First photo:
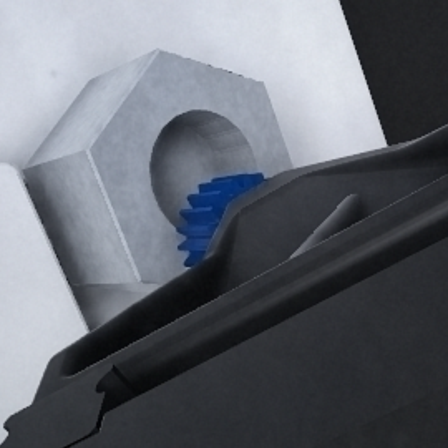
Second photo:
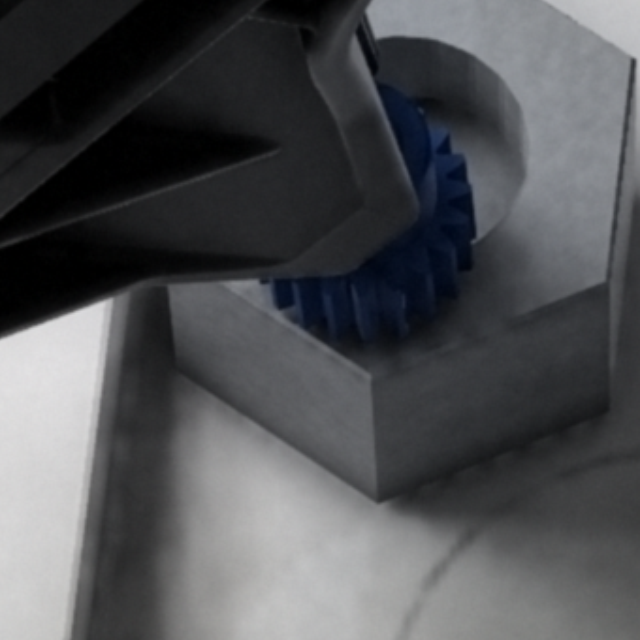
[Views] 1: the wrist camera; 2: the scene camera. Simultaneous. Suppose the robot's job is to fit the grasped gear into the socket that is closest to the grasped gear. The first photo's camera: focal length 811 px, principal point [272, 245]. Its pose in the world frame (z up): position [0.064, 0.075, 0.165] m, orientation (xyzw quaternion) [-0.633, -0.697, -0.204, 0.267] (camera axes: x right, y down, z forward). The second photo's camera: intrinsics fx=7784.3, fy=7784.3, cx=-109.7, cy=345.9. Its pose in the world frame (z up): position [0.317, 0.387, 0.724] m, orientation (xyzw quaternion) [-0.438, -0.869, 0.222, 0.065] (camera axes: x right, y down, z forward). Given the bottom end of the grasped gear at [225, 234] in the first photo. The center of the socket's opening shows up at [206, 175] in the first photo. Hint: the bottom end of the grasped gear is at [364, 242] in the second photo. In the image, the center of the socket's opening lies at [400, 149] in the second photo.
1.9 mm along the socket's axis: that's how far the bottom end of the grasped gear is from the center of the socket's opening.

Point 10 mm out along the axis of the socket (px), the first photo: [237, 168]
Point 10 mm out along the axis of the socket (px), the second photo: [398, 102]
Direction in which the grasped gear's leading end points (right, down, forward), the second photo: [0.11, 0.42, 0.90]
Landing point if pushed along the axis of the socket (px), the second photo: [364, 251]
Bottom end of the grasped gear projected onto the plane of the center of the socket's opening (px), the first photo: [219, 235]
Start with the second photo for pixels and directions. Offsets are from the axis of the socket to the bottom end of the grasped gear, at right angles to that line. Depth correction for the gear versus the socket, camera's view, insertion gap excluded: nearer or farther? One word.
farther
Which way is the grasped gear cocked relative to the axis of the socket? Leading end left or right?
Right
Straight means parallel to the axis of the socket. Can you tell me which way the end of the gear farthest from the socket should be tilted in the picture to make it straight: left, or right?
Right
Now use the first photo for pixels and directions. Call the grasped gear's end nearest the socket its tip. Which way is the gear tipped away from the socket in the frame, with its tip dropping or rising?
rising
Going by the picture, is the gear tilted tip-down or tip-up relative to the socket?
tip-up
